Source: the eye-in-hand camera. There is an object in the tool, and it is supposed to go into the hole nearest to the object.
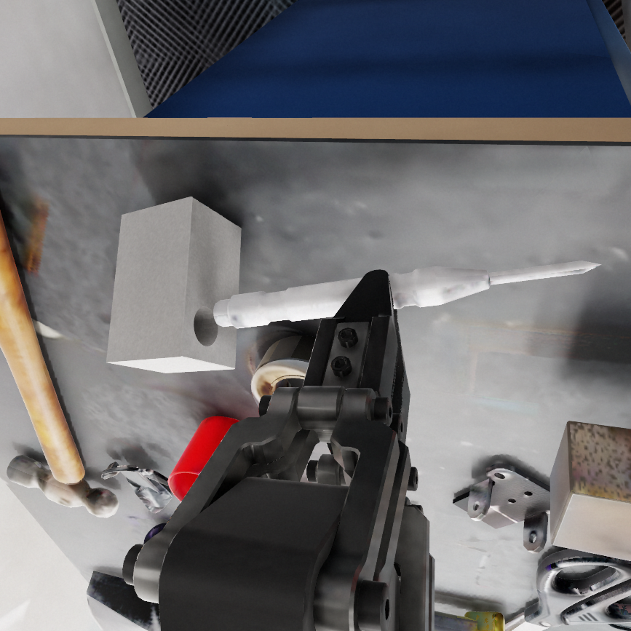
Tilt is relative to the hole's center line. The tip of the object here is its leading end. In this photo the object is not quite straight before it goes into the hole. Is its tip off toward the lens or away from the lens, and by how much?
Toward the lens, 10°
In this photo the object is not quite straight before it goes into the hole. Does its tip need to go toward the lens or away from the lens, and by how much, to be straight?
Away from the lens, 10°
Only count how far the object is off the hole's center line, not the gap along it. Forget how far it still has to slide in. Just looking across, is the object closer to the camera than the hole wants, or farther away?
farther away
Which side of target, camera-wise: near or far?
Far.
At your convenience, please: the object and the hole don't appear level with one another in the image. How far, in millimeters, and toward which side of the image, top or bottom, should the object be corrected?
Toward the bottom, 4.1 mm
